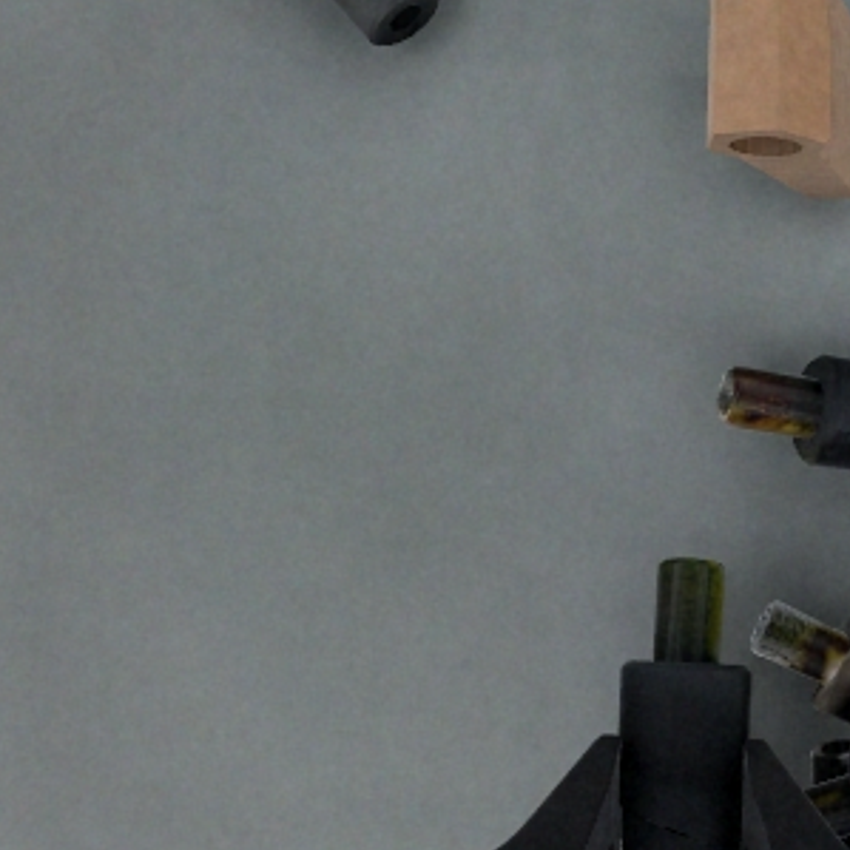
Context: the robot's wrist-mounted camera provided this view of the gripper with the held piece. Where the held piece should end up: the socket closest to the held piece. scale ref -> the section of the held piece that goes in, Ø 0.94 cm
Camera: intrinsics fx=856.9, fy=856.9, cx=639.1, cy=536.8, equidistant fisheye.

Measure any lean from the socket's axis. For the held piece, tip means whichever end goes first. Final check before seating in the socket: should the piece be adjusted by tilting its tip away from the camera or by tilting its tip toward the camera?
It should be adjusted by tilting its tip 20° toward the camera.
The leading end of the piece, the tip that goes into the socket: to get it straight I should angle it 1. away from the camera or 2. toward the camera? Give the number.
2
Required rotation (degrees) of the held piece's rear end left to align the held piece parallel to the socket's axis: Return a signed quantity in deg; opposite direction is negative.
1
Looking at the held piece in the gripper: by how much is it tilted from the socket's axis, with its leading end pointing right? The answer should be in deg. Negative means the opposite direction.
-1
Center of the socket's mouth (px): [765, 146]
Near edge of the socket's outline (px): [767, 136]
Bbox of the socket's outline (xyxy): [728, 136, 803, 156]
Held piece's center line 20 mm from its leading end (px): [684, 708]
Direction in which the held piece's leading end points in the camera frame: [0.05, -0.99, 0.16]
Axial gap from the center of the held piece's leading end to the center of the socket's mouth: 57 mm
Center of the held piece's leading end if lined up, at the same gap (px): [748, 566]
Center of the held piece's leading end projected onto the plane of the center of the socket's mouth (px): [707, 145]
